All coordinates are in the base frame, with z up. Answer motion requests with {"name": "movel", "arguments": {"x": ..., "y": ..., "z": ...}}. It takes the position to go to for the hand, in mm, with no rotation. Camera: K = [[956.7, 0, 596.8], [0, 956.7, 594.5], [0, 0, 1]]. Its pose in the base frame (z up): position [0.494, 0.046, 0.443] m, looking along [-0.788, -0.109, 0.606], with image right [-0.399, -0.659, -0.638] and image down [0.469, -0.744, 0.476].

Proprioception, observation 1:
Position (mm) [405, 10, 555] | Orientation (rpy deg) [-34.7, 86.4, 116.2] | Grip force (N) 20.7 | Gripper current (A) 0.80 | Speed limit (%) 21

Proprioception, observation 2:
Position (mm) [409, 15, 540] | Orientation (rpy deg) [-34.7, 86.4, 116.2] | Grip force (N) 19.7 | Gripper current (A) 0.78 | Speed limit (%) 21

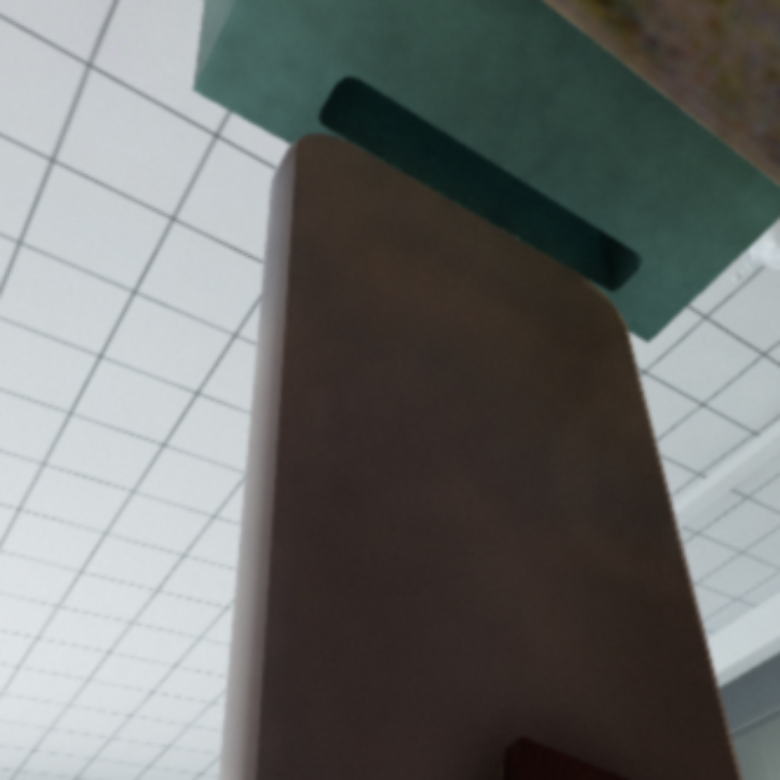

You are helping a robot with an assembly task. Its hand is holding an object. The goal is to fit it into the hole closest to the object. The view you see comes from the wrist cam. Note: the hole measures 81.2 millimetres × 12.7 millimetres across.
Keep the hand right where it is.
{"name": "movel", "arguments": {"x": 409, "y": 15, "z": 540}}

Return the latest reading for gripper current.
0.78 A

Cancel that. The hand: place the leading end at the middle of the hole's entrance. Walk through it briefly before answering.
Now at [409, 15, 540]
Move by [-16, 3, -3]
x: 409 - 16 = 393
y: 15 + 3 = 18
z: 540 - 3 = 537
So: {"name": "movel", "arguments": {"x": 393, "y": 18, "z": 537}}

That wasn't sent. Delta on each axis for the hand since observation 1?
[4, 5, -15]
